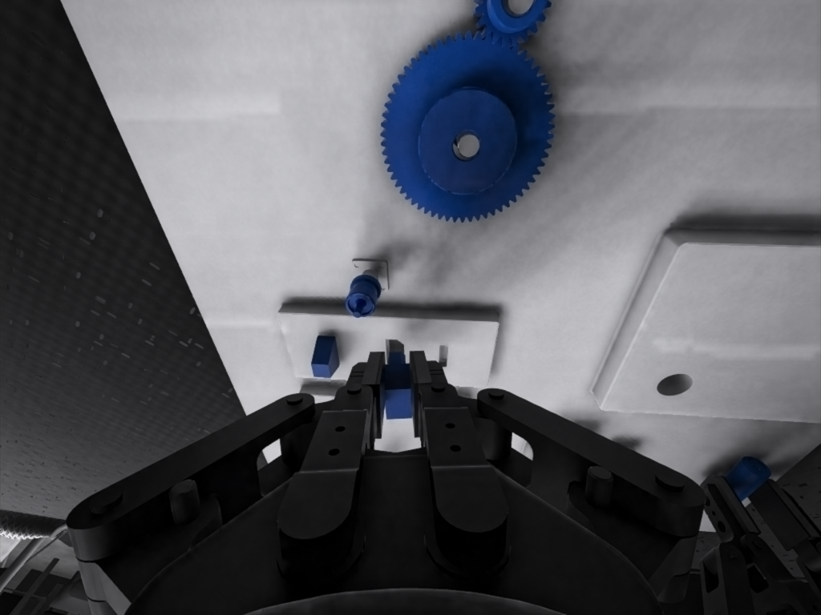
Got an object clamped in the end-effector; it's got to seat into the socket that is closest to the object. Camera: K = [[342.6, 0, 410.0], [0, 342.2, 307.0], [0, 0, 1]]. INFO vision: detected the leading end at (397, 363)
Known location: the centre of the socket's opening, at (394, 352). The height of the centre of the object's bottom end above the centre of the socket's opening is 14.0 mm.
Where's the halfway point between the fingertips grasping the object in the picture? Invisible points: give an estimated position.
(397, 377)

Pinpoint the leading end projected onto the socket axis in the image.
(391, 370)

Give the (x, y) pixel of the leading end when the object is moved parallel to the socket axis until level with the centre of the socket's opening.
(400, 345)

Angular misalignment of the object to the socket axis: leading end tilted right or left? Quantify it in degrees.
6.8 degrees left

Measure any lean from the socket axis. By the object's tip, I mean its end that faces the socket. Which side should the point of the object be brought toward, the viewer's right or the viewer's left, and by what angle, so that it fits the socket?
The viewer's right, 6.8°

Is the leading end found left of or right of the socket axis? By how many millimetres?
2.5 mm right

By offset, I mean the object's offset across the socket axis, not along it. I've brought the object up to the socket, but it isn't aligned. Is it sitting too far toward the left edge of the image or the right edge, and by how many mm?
The right edge, 2.5 mm

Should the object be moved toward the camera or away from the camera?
away from the camera

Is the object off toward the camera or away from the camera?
toward the camera
